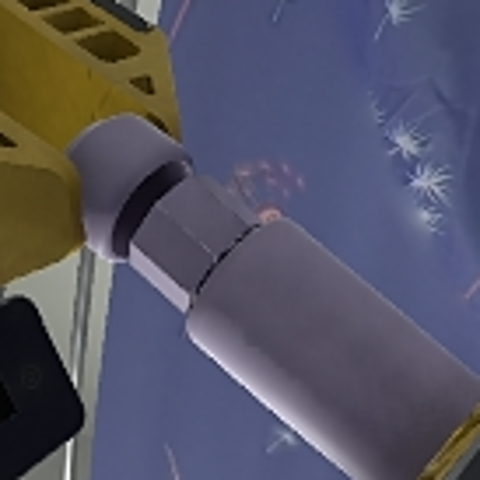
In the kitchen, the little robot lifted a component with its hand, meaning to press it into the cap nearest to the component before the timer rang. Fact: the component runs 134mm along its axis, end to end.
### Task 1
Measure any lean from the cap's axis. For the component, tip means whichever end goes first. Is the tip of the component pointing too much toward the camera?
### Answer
Yes
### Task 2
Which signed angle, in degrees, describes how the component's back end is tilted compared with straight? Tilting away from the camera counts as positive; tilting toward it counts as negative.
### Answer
+5°
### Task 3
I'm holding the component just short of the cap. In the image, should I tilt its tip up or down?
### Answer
Down
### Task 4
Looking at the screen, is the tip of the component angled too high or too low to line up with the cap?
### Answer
Too high
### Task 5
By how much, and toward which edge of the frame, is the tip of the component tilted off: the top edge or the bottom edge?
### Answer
4° toward the top edge
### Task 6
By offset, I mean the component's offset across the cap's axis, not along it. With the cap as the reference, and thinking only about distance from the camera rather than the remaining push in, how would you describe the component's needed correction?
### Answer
Further from the camera
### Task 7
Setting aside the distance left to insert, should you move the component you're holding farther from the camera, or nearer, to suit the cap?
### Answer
Farther
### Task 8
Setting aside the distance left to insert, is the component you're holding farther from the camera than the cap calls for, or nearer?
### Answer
Nearer
